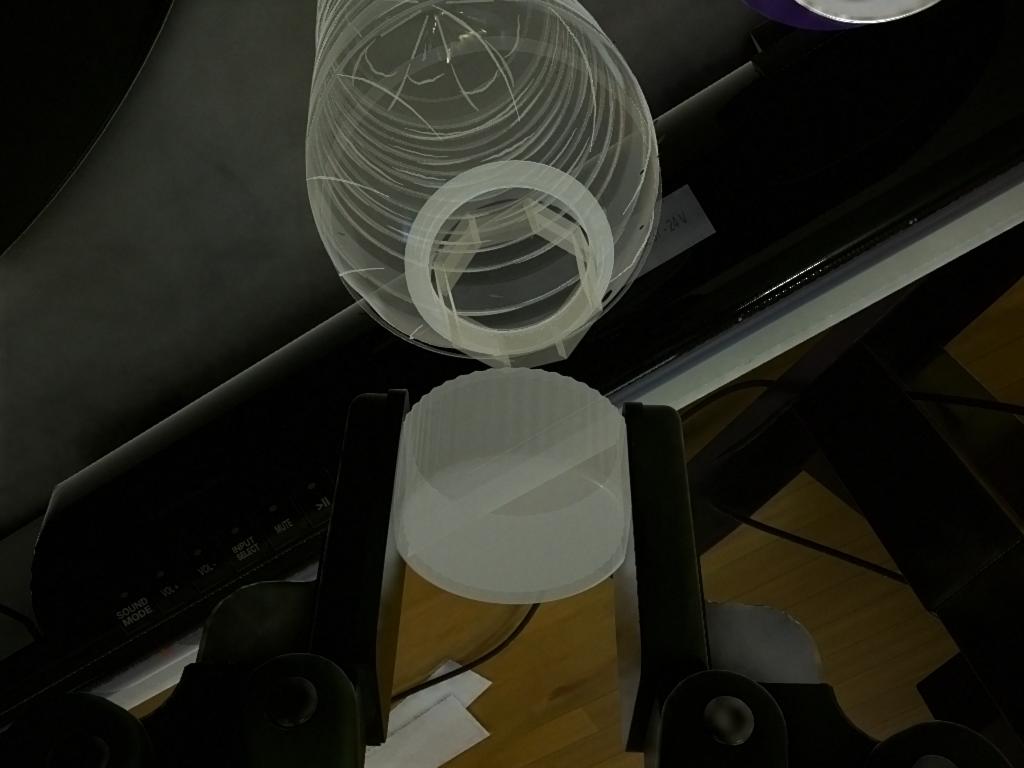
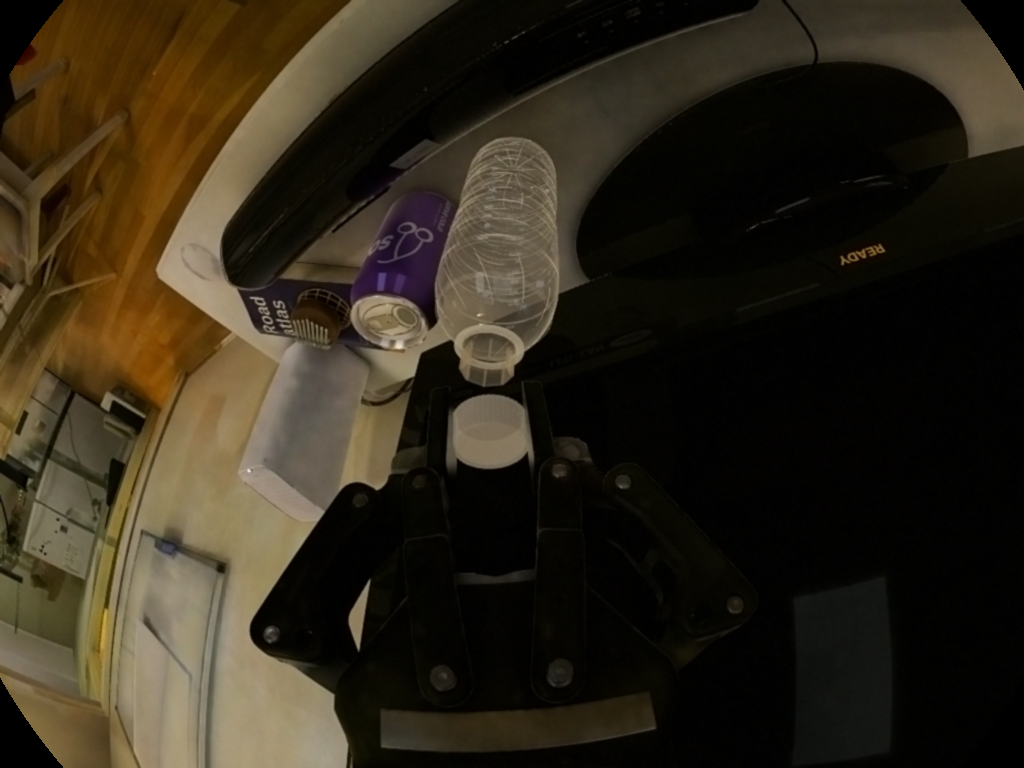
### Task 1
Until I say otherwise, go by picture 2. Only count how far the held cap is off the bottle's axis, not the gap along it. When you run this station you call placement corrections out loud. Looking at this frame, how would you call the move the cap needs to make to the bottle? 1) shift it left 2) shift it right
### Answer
1

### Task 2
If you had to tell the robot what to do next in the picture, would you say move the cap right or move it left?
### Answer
I'd say move it left.

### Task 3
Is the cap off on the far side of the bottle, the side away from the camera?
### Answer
No

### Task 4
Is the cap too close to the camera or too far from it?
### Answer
Too close

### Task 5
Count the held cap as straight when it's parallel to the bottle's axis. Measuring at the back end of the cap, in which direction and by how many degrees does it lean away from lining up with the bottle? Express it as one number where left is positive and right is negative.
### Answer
-6°

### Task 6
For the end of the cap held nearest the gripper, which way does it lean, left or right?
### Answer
right

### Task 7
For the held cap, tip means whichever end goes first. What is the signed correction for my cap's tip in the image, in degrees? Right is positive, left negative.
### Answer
6°

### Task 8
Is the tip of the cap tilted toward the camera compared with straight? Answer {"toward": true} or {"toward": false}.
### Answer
{"toward": false}
